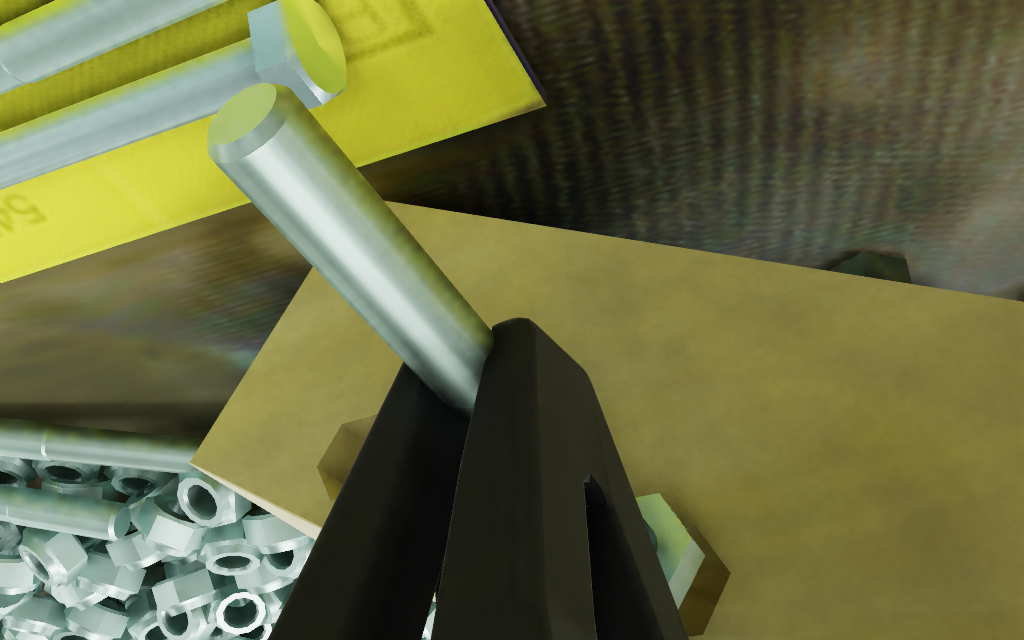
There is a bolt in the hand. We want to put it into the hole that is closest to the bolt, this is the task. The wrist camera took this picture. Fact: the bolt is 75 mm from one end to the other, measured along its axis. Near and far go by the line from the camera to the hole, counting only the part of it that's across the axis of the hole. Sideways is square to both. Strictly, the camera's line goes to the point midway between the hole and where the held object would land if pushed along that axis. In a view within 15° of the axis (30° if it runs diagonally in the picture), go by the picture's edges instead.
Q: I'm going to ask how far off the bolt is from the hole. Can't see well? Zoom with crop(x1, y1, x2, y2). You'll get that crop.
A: crop(250, 120, 770, 640)
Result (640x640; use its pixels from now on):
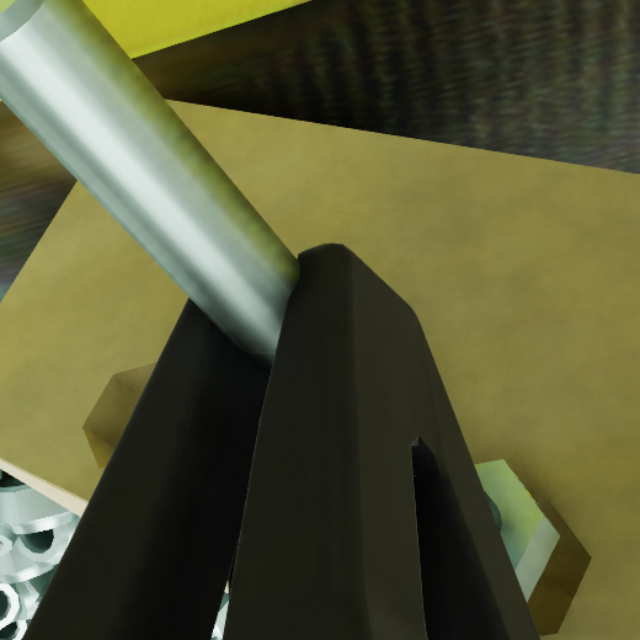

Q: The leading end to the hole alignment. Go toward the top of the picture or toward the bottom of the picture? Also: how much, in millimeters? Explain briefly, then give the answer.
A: Leading end at [488, 552], hole at [515, 571]
Gap along the axis ≈ 5.5 mm
Pushed straight in, it lands at [512, 573]
Its miss has a component of 3.8 px toward the bottom of the picture
Scale that way ≈ 10.3 px/mm
Offset = 3.8 / 10.3 = 0.4 mm
=> Up, 0.4 mm

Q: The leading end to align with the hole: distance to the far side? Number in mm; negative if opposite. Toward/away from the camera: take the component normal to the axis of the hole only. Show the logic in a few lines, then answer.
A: Leading end at [488, 552], hole at [515, 571]
Gap along the axis ≈ 5.5 mm
Pushed straight in, it lands at [512, 573]
Its miss has a component of 1.4 px to the far side
Scale that way ≈ 9.03 px/mm
Offset = 1.4 / 9.03 = 0.2 mm
=> -0.2

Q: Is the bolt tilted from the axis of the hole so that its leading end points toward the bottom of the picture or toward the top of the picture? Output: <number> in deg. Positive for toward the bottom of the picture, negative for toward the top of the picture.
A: 4
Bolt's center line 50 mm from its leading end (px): [216, 247]
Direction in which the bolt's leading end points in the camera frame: [0.46, 0.58, 0.67]
